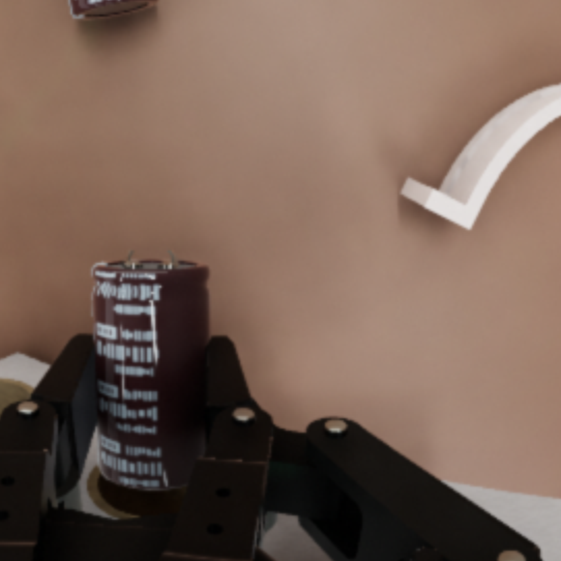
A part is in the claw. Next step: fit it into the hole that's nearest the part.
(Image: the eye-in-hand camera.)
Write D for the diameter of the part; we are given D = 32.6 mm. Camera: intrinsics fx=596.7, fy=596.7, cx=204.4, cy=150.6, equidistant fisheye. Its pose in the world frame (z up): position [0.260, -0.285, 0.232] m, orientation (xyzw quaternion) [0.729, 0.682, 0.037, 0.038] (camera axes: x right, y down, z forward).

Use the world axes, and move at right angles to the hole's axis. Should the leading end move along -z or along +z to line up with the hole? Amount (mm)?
0 mm
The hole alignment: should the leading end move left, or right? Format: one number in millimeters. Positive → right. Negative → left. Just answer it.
0
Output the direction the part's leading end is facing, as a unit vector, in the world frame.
[0.98, -0.06, 0.20]
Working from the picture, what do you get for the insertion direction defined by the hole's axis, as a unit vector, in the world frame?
[1.00, -0.06, 0.00]
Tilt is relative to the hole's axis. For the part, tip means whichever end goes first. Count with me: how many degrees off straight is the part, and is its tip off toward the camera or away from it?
11.6 degrees, toward the camera.
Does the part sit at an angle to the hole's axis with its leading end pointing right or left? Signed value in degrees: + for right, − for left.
-1.4
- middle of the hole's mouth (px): (155, 481)
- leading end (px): (155, 467)
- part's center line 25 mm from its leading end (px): (153, 388)
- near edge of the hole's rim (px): (157, 517)
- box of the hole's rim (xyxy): [97, 450, 213, 517]
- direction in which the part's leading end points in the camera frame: [0.01, 1.00, -0.10]
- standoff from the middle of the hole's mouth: 5 mm
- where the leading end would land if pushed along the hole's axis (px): (156, 481)
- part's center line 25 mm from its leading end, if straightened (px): (151, 395)
